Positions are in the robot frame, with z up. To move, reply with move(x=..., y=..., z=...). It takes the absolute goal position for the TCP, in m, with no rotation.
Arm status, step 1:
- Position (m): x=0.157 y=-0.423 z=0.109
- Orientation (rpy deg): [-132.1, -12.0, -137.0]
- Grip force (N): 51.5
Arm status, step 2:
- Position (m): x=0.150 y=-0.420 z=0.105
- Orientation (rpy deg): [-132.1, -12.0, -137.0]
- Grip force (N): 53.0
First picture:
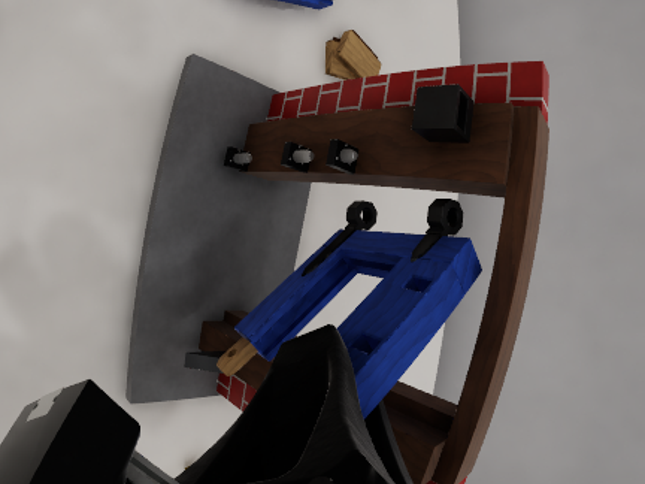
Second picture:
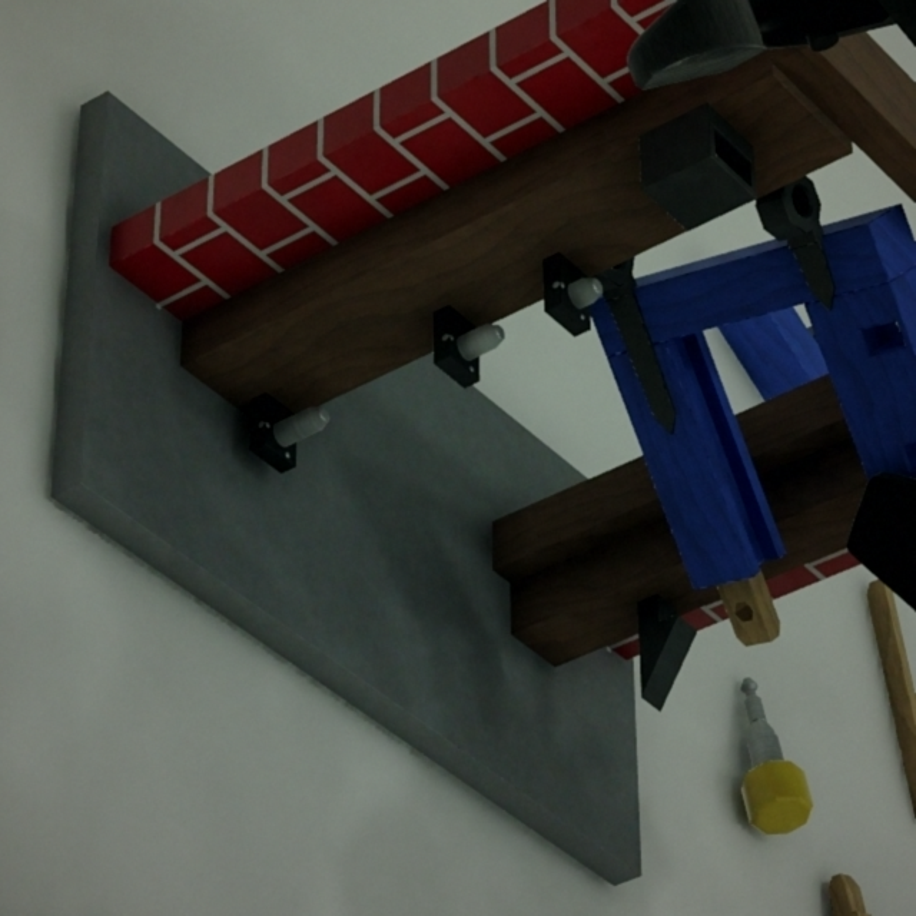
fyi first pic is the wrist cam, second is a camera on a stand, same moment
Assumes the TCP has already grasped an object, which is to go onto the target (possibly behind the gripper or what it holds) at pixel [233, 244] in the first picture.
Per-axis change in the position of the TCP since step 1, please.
x=-0.007 y=0.003 z=-0.004
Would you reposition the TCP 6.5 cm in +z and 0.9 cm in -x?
move(x=0.141, y=-0.420, z=0.170)
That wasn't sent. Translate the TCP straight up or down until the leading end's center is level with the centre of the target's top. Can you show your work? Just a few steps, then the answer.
Now at x=0.150 y=-0.420 z=0.105
Move by x=0.000 y=0.000 z=-0.073
x: 0.150 + 0.000 = 0.150
y: -0.420 + 0.000 = -0.420
z: 0.105 - 0.073 = 0.032
So: move(x=0.150, y=-0.420, z=0.032)
